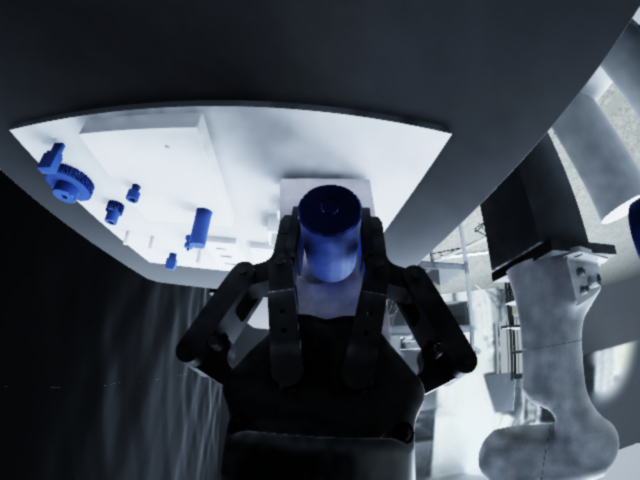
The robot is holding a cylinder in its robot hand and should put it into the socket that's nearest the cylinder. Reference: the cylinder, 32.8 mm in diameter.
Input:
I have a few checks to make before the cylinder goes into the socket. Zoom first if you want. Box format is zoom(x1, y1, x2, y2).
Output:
zoom(280, 190, 420, 330)
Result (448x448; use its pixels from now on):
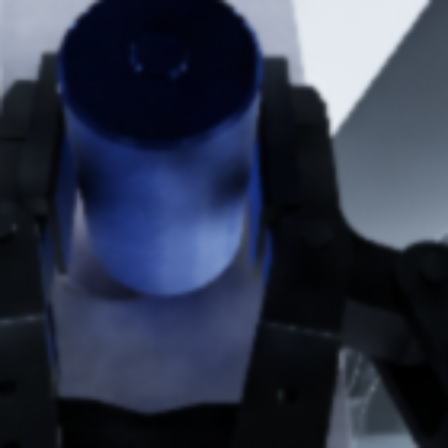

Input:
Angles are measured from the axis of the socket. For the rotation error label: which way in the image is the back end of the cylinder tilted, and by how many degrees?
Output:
Left, 10°

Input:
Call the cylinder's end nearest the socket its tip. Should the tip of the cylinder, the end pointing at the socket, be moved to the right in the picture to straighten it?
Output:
No

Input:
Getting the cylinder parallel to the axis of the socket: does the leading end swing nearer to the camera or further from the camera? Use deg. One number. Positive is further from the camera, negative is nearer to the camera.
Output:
5

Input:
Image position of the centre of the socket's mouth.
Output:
x=115, y=225

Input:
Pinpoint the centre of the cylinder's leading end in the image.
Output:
x=164, y=225

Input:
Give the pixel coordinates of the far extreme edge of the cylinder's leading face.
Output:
x=186, y=161

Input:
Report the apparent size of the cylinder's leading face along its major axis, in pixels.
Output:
154

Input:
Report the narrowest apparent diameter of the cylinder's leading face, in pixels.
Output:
138

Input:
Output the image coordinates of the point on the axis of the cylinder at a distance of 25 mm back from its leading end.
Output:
x=163, y=167

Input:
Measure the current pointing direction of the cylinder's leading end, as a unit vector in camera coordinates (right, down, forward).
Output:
[0.05, 0.50, 0.87]

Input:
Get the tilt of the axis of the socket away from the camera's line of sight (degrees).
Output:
19

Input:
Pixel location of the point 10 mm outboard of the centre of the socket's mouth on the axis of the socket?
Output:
x=119, y=210

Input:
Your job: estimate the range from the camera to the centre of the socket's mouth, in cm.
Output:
20.3 cm

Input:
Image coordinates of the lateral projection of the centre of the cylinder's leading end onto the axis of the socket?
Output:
x=117, y=217

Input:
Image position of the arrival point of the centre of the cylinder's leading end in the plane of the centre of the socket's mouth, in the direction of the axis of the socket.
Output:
x=161, y=233

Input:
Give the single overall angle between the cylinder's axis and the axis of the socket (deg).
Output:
11
